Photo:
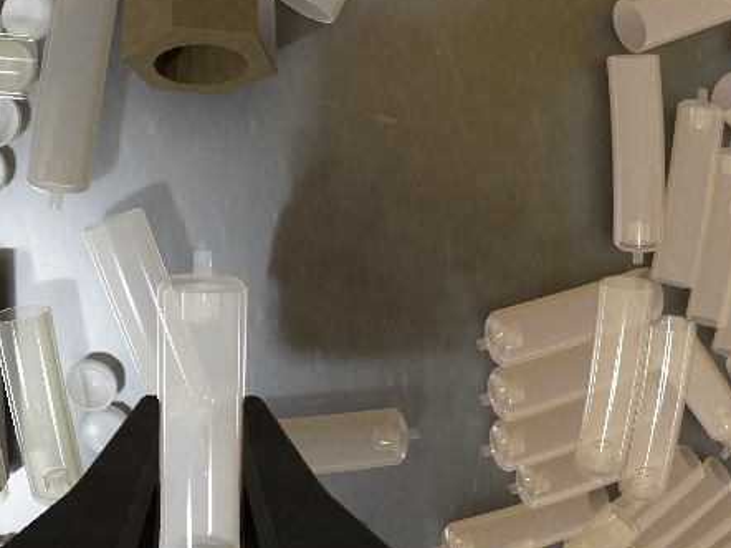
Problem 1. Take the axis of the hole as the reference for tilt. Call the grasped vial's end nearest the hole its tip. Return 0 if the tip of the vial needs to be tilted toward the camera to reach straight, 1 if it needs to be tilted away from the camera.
1
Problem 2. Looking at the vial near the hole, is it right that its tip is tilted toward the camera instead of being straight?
Yes
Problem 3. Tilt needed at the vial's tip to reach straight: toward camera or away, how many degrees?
Away, 14.1°
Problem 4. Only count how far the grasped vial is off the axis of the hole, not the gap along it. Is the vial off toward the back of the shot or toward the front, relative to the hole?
Toward the front
